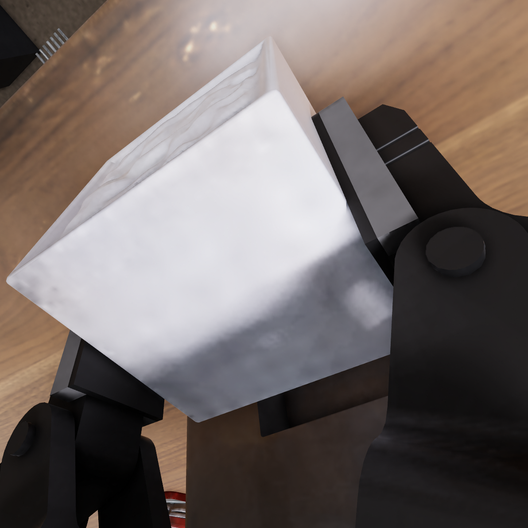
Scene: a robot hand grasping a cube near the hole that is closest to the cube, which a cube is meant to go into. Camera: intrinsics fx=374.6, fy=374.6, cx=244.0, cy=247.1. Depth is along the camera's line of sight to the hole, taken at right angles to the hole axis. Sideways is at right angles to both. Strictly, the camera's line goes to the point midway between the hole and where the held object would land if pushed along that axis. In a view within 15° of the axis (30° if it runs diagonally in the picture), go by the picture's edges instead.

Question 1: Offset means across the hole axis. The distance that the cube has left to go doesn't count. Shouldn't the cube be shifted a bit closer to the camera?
No

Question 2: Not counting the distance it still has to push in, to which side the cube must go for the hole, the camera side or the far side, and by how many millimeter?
To the far side, 10.3 mm.

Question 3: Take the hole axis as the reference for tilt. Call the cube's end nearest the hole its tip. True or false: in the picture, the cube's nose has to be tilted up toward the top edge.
True

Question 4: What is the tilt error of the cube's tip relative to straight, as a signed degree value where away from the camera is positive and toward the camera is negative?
-10°

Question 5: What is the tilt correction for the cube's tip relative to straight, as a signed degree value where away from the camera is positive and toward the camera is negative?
+10°

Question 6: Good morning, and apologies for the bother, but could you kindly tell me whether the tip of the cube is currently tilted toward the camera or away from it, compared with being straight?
Toward
